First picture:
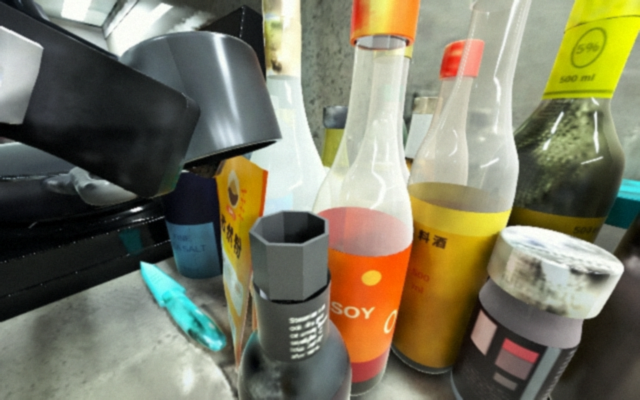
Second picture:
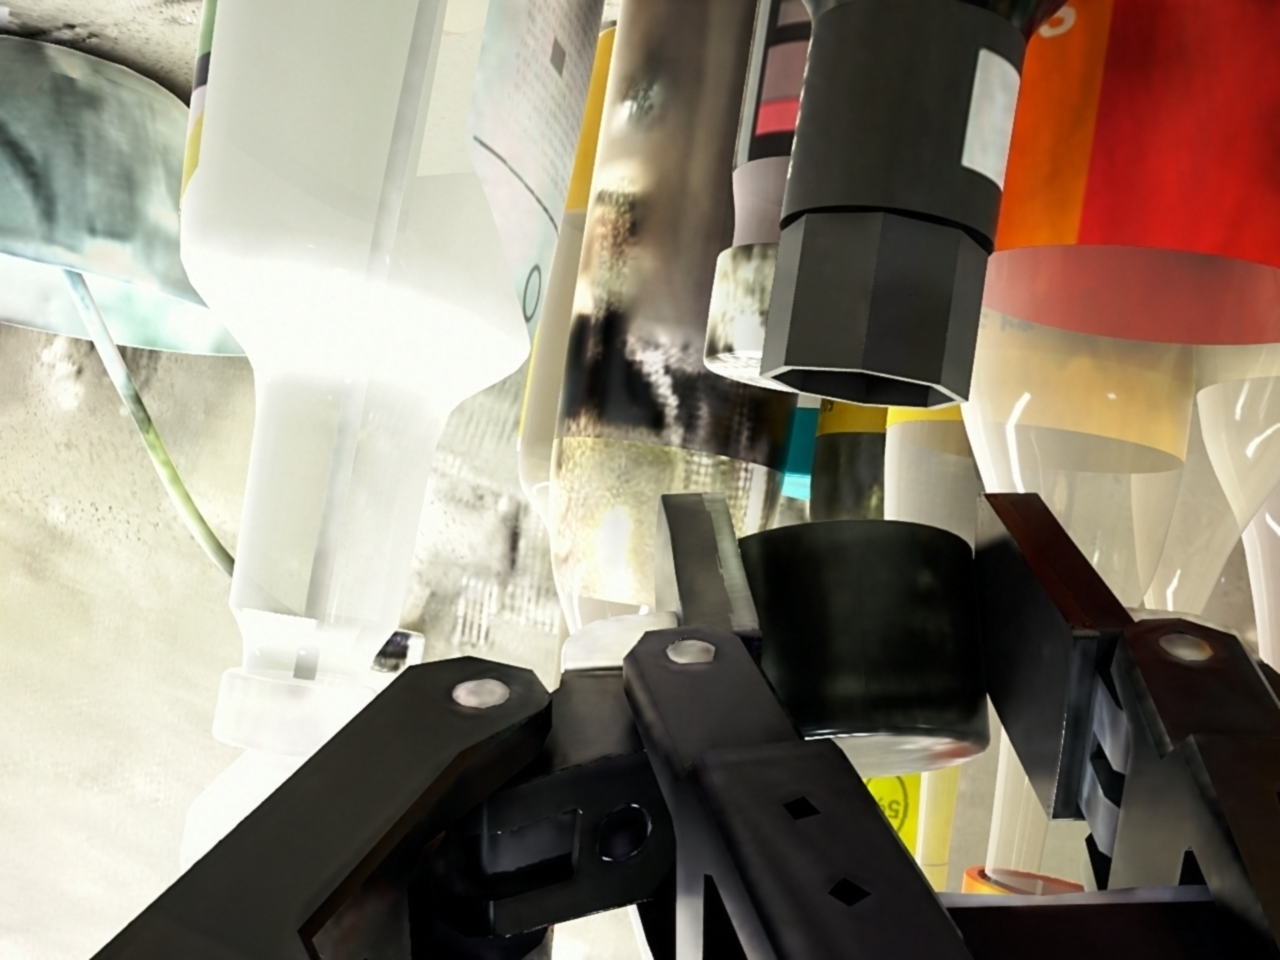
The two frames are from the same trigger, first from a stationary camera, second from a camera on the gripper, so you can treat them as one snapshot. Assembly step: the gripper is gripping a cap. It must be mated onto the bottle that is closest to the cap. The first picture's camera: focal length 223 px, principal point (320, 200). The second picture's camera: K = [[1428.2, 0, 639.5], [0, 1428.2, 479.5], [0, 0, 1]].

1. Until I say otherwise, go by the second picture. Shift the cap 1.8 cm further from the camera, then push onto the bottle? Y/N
No. Tilt the cap's back end 12° to the left and 14° further from the camera, pivoting on its leading end. Then make that move, and guide it straight on.
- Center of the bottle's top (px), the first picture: (291, 225)
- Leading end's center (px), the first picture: (226, 156)
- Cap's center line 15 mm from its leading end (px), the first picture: (206, 102)
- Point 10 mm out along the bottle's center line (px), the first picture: (290, 198)
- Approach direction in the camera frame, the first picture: [-0.02, 0.94, 0.35]
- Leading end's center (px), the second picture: (835, 561)
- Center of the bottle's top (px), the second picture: (861, 388)
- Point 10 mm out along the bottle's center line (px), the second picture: (851, 460)
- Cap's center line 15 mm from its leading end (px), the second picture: (845, 681)
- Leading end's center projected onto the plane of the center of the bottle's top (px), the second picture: (863, 364)
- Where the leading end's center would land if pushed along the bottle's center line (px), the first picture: (236, 232)
